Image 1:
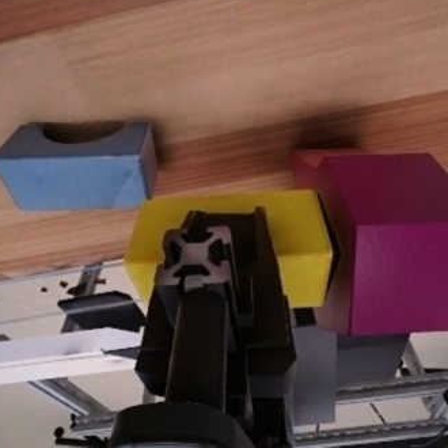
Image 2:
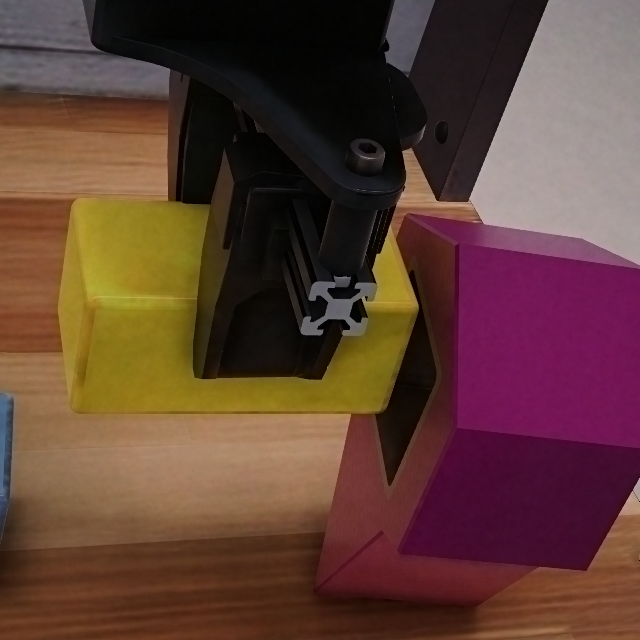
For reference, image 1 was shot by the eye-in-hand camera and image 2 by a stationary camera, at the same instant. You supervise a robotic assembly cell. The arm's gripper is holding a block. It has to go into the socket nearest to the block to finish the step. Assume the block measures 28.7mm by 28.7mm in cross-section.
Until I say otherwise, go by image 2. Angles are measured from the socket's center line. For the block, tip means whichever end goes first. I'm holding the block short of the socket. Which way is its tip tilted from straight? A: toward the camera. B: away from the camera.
B

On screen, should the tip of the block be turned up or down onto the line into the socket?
down

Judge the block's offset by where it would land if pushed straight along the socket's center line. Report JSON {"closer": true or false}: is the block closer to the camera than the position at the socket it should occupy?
{"closer": false}

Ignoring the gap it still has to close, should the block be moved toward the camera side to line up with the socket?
Yes

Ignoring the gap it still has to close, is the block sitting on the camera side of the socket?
No

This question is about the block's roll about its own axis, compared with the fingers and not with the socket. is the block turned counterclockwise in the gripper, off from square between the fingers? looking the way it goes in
no

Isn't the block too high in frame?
Yes

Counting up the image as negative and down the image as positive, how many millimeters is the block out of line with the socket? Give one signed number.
-12.2 mm

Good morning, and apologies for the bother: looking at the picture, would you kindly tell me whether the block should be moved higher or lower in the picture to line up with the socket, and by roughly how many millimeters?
Lower, by 12.2 mm
